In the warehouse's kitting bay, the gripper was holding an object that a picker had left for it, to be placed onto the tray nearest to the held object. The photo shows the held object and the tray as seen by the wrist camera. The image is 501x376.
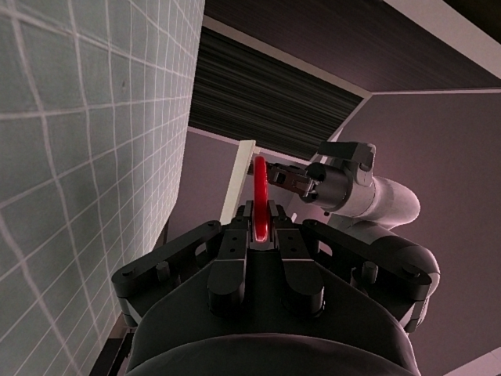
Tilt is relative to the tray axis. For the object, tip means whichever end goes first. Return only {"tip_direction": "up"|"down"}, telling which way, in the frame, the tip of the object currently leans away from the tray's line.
{"tip_direction": "down"}
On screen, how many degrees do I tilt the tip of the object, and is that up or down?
13°, up
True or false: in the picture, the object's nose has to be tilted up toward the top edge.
True
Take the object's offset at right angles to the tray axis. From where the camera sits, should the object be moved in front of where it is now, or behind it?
behind
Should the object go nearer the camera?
No
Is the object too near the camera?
Yes
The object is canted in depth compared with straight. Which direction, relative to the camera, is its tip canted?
Away from the camera
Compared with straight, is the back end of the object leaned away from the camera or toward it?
Toward the camera
